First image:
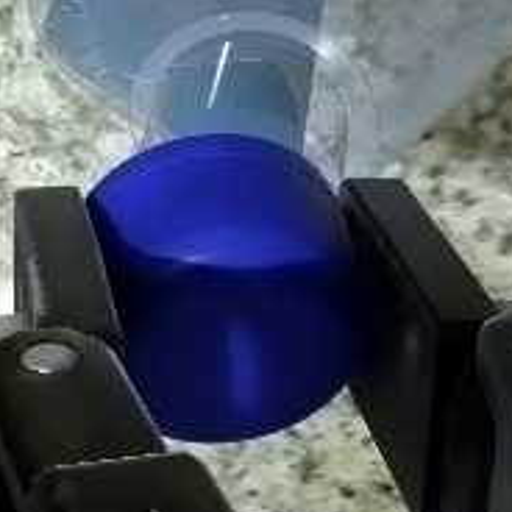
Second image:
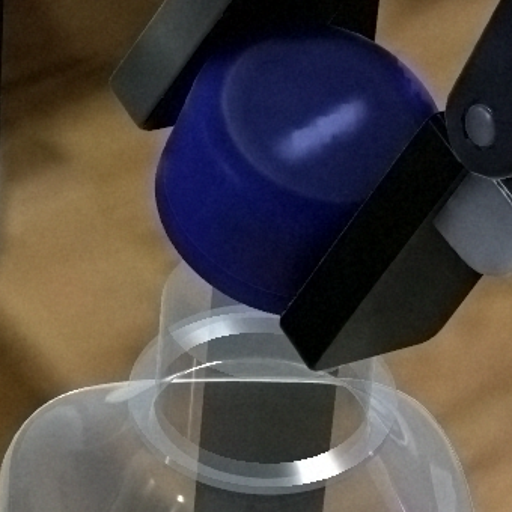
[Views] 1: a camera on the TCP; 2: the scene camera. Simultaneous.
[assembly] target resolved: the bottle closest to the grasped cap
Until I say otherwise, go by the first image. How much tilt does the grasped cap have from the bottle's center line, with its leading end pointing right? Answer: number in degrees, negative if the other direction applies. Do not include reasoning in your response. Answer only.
-15
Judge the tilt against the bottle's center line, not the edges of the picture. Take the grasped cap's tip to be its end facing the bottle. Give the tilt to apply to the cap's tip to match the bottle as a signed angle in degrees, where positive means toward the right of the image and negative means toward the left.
+15°
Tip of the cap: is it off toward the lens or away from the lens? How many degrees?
Away from the lens, 4°
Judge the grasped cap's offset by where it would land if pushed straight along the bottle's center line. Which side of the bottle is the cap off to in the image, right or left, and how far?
Left, 2 mm
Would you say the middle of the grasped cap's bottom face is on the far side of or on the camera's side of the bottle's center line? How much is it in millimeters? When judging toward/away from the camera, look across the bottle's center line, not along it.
camera's side, 2 mm
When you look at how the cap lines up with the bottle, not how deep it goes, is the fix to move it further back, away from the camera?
Yes
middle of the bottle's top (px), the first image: [233, 192]
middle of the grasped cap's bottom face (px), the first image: [204, 241]
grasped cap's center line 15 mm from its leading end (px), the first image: [225, 333]
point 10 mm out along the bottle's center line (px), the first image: [224, 248]
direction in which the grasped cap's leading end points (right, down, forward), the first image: [-0.04, -0.59, 0.80]
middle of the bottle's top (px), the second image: [270, 304]
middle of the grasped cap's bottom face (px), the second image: [283, 209]
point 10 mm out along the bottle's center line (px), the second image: [276, 242]
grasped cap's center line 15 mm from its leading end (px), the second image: [318, 133]
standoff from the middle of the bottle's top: 12 mm
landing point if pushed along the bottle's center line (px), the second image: [276, 285]
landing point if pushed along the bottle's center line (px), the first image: [216, 173]
